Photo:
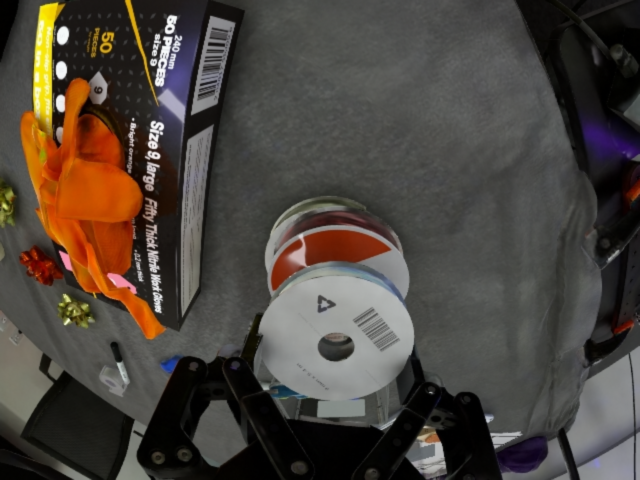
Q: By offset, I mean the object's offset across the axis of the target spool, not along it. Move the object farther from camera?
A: Yes
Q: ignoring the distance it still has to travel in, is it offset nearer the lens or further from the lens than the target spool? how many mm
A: nearer the lens, 6.3 mm
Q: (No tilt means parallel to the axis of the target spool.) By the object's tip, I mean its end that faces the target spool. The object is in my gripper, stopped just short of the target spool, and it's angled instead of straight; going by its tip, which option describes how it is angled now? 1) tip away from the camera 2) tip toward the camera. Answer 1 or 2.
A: 1
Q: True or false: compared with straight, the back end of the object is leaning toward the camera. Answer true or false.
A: true
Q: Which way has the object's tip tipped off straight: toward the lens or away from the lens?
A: Away from the lens, by 16°.
